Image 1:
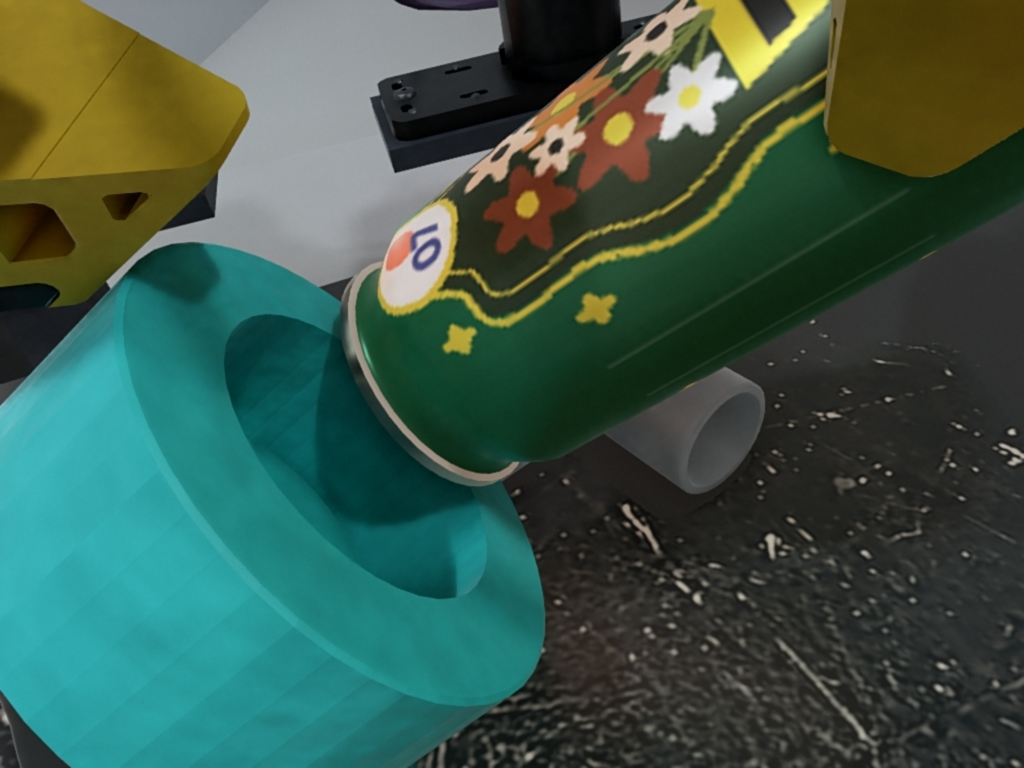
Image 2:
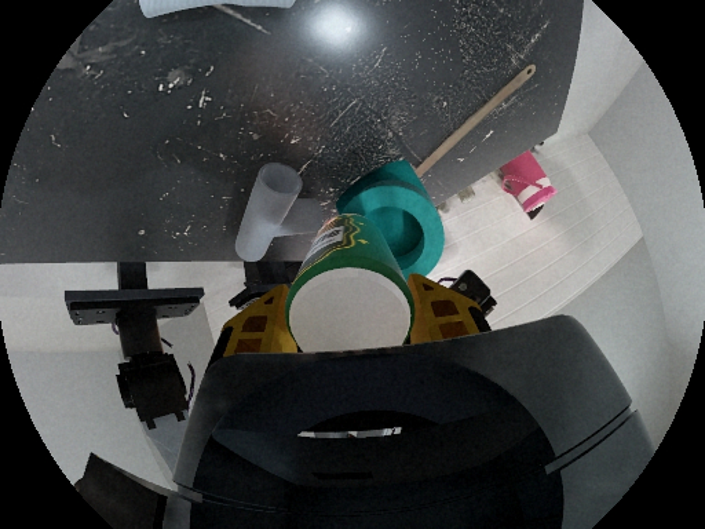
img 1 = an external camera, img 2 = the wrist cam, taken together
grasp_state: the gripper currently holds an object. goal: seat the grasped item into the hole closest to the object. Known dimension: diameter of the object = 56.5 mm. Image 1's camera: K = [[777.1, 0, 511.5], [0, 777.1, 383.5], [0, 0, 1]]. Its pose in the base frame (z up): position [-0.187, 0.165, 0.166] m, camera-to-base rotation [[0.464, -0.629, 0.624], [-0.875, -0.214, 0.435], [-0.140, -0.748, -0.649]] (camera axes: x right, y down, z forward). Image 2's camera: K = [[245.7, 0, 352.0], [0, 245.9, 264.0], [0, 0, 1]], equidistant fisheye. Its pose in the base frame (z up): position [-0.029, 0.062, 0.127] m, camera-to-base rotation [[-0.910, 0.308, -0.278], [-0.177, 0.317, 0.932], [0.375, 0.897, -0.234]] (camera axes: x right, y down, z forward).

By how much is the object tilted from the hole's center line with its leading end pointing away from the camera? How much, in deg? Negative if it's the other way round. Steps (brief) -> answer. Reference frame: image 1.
If it were straight, the object would be seen about 72° from end-on
It's seen about 58° from end-on
Its rear end leans 72 - 58 = 14° closer to the camera, so its leading end points farther from the camera
Answer: 14
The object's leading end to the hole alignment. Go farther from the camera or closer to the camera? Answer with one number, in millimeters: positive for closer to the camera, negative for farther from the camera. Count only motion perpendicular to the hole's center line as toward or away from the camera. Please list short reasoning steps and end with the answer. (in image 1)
Image 1: leading end at (436, 373), hole at (369, 447)
Image 2: leading end at (349, 243), hole at (389, 240)
Let g be the gap along the axis, d the offset away from image 1's camera, and s the offset downward in image 1
s ≈ -2.4 mm
In image 1 it looks 20.6 mm out along the axis: 0.9 g + 0.43 d = 20.6
In image 2 it looks -32.3 mm across the axis (right is positive): -0.99 d - 0.16 s = -32.3
Solving: g = 7.1 mm, d = 33.0 mm
Answer: 33.0
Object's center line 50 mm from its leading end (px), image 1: (628, 243)
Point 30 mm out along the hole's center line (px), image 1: (496, 338)
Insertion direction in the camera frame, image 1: [-0.74, 0.62, 0.25]
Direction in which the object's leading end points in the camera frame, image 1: [-0.75, 0.47, 0.46]
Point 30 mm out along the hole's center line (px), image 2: (386, 255)
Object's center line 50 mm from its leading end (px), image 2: (349, 265)
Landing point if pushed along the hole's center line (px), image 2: (351, 240)
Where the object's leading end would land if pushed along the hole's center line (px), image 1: (412, 393)
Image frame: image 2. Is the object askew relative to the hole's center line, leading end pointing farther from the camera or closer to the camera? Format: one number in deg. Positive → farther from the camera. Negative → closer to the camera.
10
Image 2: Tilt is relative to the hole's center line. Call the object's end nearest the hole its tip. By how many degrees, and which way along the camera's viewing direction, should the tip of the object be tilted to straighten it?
10° toward the camera
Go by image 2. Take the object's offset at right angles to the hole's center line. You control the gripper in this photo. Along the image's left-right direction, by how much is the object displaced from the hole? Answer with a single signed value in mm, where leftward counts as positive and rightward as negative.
+30.2 mm
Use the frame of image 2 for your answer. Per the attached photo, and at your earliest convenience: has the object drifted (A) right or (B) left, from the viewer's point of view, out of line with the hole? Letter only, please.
B
